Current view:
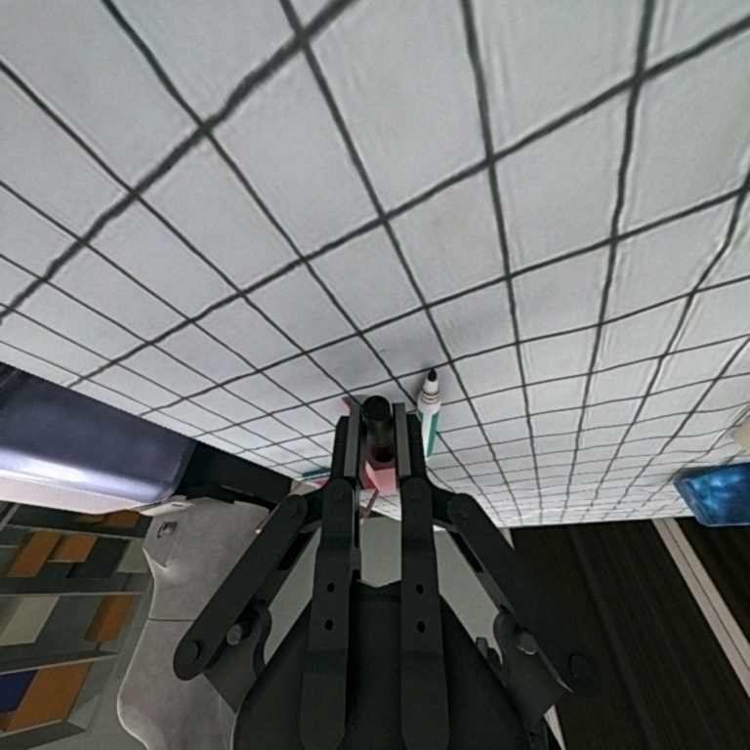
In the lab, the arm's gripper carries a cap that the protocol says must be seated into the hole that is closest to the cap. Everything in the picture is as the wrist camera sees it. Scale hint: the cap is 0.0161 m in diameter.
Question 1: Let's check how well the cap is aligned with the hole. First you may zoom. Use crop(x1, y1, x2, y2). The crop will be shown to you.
crop(340, 330, 470, 460)
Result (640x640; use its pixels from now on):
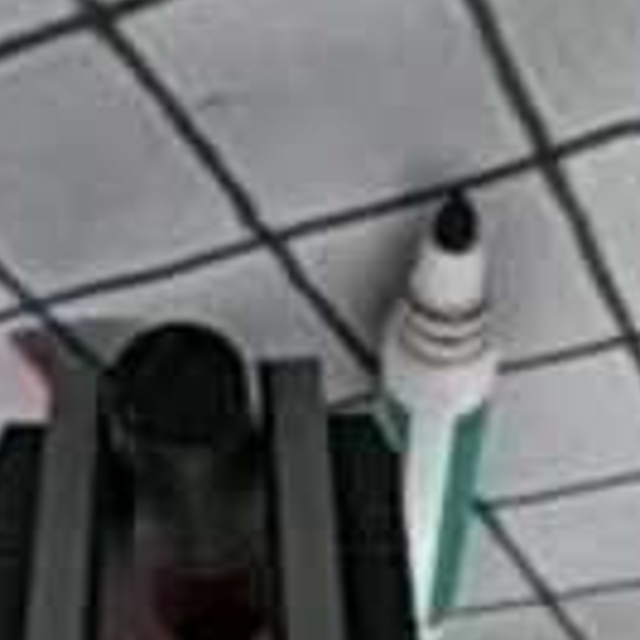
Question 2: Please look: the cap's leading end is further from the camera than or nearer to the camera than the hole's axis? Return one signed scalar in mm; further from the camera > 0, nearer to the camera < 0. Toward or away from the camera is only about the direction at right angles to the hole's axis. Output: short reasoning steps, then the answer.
Leading end at (205, 513), hole at (215, 587)
Gap along the axis ≈ 16.5 mm
Pushed straight in, it lands at (214, 568)
Its miss has a component of 19.6 px further from the camera
Scale that way ≈ 7.22 px/mm
Offset = 19.6 / 7.22 = 2.7 mm
So: 2.7
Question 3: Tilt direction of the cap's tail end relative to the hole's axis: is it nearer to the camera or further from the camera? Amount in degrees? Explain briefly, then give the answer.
If it were straight, the cap would be seen about 26° from end-on
It's seen about 16° from end-on
Its tail end leans 26 - 16 = 10° nearer to the camera, so its leading end points further from the camera
So: 10° nearer
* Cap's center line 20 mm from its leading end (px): (194, 463)
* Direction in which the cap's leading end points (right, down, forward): [0.08, 0.47, 0.88]
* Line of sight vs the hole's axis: 23°
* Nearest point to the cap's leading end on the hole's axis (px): (206, 534)
